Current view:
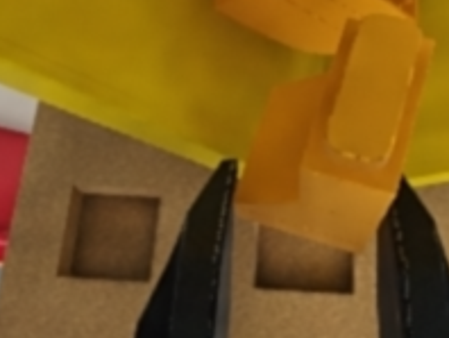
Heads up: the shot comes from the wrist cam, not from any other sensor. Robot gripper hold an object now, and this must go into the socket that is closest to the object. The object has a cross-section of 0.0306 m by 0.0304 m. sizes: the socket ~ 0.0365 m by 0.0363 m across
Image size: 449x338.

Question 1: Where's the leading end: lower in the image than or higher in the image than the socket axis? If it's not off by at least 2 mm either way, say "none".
none
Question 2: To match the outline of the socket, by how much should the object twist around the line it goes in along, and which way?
Anticlockwise, 14.5°.
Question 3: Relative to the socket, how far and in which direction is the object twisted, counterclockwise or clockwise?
It's twisted 14.5° clockwise.
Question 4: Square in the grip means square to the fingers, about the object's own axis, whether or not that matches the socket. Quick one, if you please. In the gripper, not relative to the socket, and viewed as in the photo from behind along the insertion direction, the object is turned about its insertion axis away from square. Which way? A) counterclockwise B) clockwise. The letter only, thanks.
B
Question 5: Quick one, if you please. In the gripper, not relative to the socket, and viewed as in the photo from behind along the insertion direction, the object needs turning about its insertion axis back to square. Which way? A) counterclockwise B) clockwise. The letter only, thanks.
A
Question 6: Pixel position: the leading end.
(316, 177)
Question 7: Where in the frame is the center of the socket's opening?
(304, 241)
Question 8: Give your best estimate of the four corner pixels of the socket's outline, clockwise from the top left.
(257, 191), (355, 195), (354, 294), (250, 288)
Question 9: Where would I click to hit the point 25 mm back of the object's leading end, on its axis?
(320, 135)
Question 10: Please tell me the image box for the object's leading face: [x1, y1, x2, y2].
[237, 107, 393, 255]
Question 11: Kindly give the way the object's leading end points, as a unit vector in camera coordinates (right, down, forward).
[0.09, 0.34, 0.94]
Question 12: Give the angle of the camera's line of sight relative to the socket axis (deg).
11.9
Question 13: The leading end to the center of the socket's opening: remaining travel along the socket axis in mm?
Unclear when looking along the axis: roughly 65 to 86 mm. A look from the side would settle it.
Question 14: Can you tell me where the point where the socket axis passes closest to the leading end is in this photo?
(301, 182)
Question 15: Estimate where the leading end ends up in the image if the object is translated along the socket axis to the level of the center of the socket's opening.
(313, 237)
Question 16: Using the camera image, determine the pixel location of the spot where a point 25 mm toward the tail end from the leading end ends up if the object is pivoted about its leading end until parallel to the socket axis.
(317, 137)
